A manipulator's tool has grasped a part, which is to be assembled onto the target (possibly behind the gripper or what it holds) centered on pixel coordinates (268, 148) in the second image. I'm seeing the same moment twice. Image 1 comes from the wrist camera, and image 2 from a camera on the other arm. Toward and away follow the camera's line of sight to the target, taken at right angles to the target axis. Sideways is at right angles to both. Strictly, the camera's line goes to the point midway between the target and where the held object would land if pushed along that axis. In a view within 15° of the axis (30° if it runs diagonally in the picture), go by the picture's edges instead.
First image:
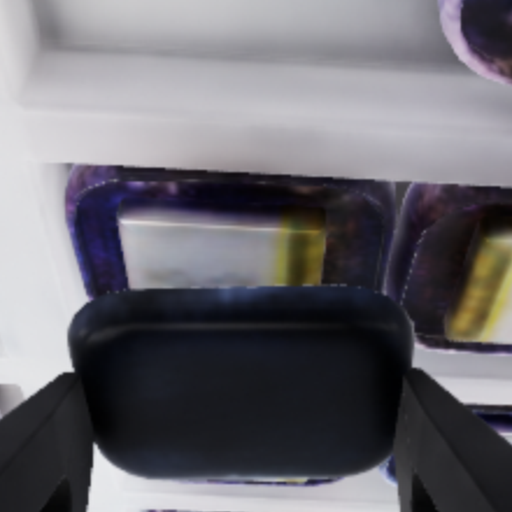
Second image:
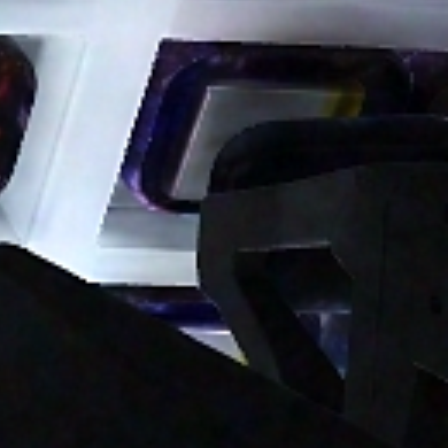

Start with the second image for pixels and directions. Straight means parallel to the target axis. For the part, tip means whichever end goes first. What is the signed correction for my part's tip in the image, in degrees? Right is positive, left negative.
8°
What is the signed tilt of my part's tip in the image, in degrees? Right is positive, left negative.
-8°
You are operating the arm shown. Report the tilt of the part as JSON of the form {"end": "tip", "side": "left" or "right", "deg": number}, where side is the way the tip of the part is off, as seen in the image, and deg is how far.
{"end": "tip", "side": "left", "deg": 8}
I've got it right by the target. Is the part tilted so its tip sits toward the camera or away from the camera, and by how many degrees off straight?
Tip away from the camera, 6°
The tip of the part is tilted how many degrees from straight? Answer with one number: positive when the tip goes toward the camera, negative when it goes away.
-6°
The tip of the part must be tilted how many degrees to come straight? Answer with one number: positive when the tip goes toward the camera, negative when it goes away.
+6°
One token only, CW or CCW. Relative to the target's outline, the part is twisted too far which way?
CCW
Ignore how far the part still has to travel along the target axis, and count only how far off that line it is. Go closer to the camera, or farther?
Closer.
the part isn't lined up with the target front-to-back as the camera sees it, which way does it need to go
forward, toward the camera
